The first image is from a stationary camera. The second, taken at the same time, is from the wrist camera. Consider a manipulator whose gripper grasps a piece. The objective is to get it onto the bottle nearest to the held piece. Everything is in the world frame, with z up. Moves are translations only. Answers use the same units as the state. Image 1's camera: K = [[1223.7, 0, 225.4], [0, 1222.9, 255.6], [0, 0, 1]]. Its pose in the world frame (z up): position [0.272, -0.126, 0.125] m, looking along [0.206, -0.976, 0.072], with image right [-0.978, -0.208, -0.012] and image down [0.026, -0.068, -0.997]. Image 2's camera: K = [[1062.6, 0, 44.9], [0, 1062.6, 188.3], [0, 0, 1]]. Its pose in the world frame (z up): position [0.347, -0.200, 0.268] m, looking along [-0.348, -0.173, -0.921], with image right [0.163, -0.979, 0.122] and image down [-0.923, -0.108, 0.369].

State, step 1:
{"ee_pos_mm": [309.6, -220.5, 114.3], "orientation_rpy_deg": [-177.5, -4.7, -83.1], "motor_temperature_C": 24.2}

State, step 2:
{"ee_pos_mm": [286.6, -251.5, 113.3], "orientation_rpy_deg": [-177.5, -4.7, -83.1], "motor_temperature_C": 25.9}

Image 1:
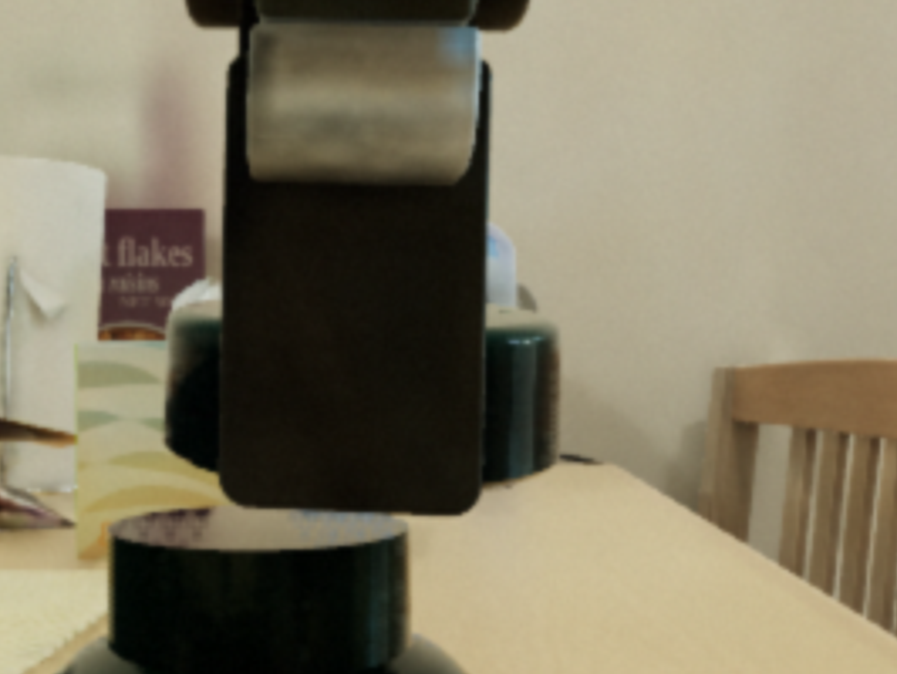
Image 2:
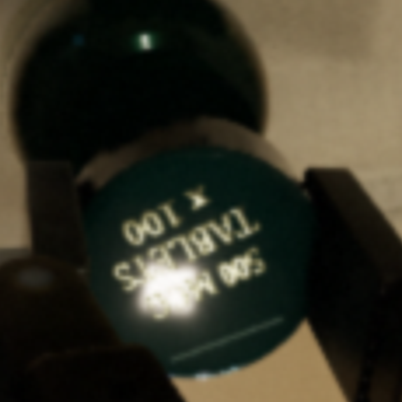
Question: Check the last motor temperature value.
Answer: 25.9 C
